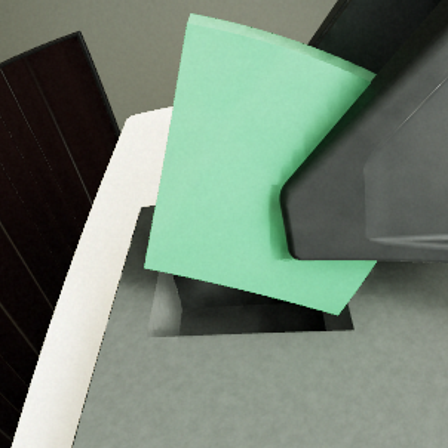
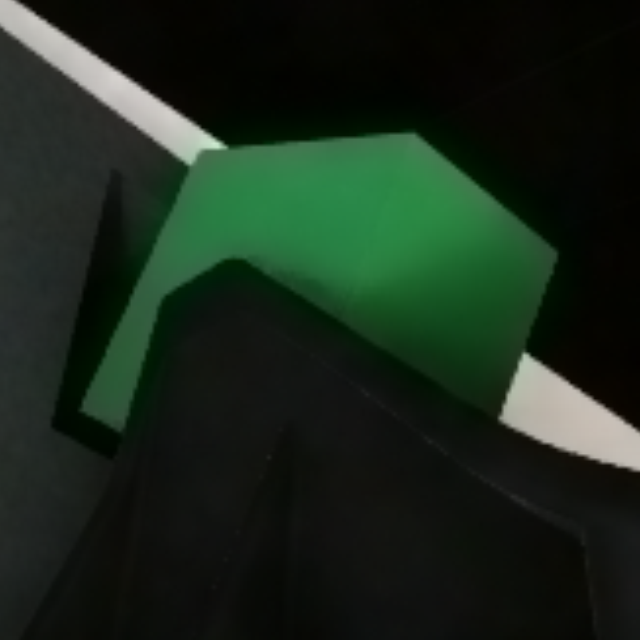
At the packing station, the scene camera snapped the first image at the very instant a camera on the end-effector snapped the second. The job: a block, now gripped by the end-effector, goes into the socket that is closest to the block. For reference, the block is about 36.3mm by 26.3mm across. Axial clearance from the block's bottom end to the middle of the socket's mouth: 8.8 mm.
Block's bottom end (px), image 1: (244, 244)

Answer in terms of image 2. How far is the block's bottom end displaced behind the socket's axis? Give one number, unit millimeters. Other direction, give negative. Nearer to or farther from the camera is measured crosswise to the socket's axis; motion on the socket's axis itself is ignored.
0.1

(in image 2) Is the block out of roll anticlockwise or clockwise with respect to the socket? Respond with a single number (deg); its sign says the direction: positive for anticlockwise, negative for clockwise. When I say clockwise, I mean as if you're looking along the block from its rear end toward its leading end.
1
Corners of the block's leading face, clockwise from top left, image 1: (159, 190), (313, 230), (338, 315), (143, 268)
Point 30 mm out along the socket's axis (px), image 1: (227, 144)

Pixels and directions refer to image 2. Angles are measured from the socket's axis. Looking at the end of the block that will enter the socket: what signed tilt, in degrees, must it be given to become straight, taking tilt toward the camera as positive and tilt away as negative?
17°

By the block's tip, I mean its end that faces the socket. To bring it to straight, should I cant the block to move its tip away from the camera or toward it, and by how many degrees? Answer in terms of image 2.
Tip toward the camera, 17°
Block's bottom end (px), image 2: (216, 323)
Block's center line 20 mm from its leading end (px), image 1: (278, 155)

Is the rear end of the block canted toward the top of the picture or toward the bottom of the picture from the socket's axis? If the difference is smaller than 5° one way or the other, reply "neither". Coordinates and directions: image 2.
Down
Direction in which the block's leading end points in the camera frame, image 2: [-0.59, 0.00, 0.81]
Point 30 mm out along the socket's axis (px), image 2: (339, 268)
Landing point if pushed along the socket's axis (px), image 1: (248, 277)
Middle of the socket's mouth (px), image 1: (247, 278)
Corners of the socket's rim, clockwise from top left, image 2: (112, 167), (261, 272), (226, 523), (50, 427)
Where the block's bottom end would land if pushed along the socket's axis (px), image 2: (169, 343)
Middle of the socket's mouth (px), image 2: (168, 341)
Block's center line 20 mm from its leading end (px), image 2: (316, 333)

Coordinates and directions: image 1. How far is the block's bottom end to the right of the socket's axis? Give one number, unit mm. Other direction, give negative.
0.2
